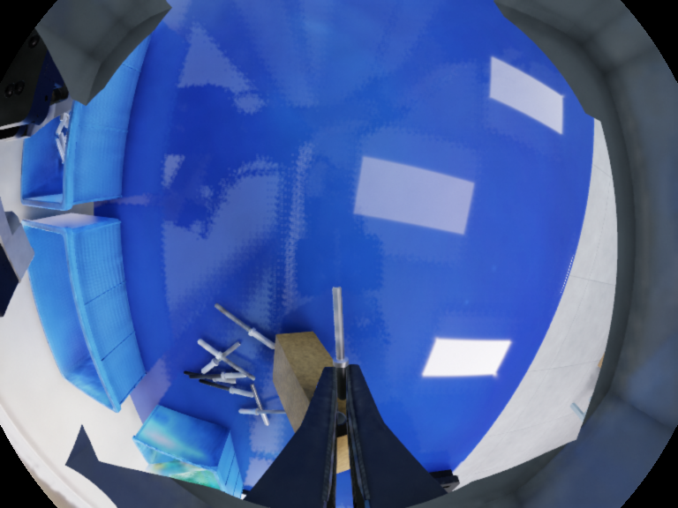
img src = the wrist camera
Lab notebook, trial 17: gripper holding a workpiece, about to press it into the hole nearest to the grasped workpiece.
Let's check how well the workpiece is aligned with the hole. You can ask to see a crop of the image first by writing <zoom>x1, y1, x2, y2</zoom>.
<zoom>280, 340, 400, 460</zoom>
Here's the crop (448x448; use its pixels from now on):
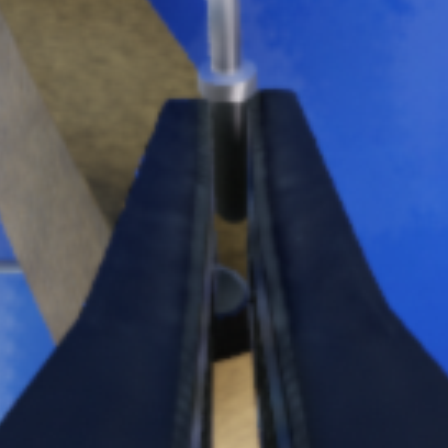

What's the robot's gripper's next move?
Tilt the workpiece's back end 14° right and 5° toward the camera, pivoting on its leading end. Shift the workpiece 2.9 mm toward the camera. Then push it straight in.

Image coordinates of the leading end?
(235, 217)

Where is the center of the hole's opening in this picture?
(213, 290)

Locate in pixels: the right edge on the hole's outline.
(243, 298)

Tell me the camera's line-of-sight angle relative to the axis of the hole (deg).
40°

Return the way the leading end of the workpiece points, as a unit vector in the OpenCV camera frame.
[0.05, 0.99, 0.12]

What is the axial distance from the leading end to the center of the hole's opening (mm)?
10.1 mm

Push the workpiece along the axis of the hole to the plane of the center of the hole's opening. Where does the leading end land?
(218, 272)

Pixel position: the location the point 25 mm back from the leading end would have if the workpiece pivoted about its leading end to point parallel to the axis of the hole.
(284, 43)
